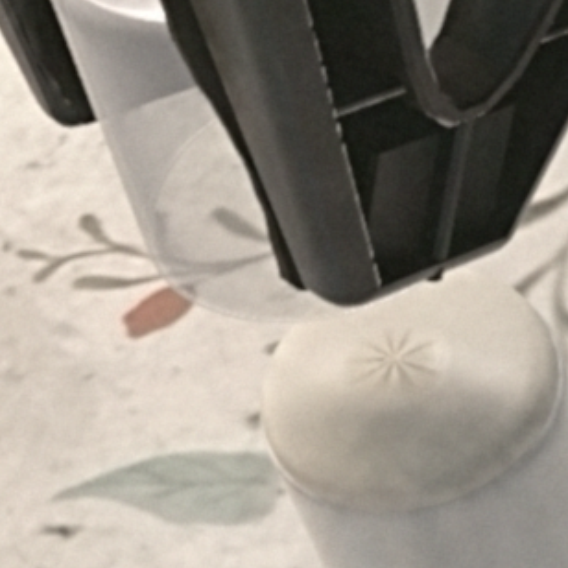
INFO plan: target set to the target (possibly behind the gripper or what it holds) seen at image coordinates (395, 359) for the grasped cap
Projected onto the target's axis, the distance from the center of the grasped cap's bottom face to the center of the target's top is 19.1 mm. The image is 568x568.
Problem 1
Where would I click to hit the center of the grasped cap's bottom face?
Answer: (323, 188)
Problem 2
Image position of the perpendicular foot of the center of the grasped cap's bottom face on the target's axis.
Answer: (326, 190)
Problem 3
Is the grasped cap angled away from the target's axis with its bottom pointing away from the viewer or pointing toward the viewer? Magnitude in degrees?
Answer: 2.6° toward
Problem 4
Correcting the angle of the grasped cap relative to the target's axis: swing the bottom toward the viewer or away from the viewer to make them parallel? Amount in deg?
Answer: 2.6° away
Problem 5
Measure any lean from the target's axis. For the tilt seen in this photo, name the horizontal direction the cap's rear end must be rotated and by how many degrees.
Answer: Left, 3.2°
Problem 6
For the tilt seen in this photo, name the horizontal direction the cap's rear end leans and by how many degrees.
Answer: Right, 3.2°
